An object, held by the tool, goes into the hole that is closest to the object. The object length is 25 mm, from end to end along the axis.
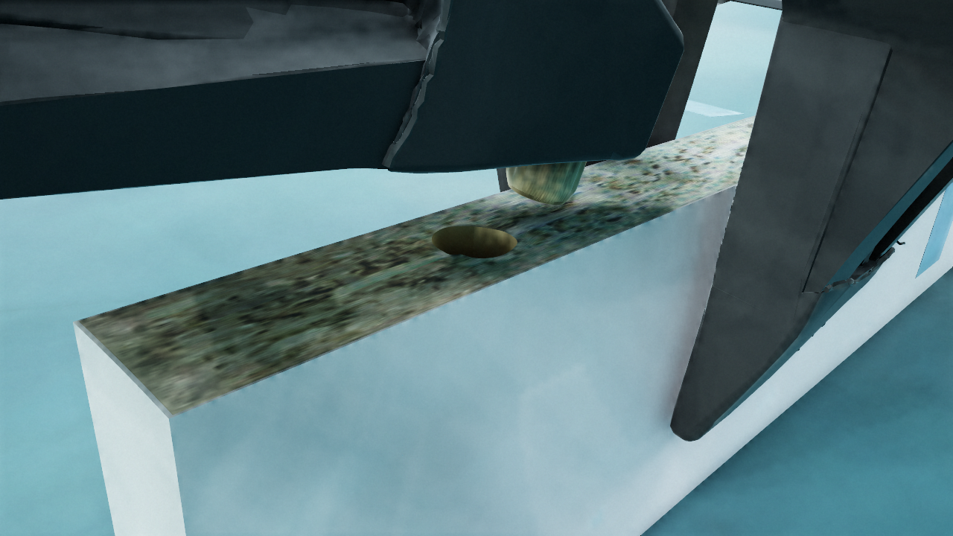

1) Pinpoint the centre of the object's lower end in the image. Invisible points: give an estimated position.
[535, 195]

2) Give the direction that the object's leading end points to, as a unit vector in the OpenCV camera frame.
[-0.29, 0.90, 0.33]

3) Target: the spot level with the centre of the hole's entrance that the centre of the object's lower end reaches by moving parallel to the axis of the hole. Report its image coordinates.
[533, 221]

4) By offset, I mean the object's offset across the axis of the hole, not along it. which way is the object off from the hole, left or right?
right

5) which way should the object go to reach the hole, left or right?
left

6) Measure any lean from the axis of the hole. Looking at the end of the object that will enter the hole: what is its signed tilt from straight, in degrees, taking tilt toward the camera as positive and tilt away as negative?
7°

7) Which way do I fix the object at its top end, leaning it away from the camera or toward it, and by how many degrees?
Toward the camera, 7°

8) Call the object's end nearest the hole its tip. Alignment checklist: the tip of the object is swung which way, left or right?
left

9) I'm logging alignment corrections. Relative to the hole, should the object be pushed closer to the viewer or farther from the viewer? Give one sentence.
It should be pushed closer to the viewer.

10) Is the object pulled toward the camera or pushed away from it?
pushed
